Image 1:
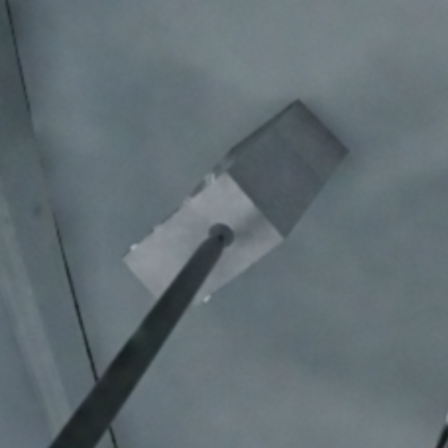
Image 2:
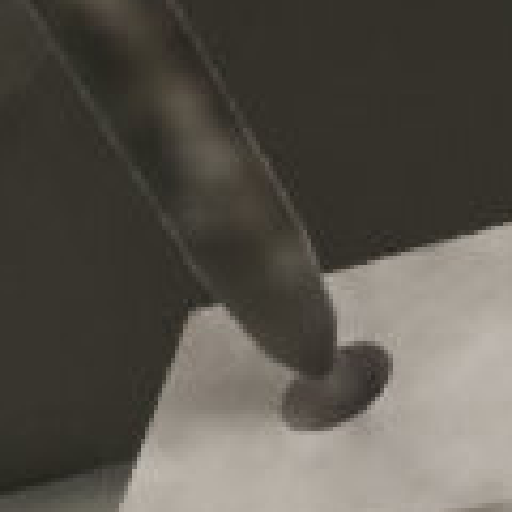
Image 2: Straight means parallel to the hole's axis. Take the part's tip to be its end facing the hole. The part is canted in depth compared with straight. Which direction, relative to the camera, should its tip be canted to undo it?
Away from the camera
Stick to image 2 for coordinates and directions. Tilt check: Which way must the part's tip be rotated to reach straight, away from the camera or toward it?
The tip must be rotated 3° away from the camera.
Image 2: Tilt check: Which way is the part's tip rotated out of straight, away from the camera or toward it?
The tip is rotated 3° toward the camera.
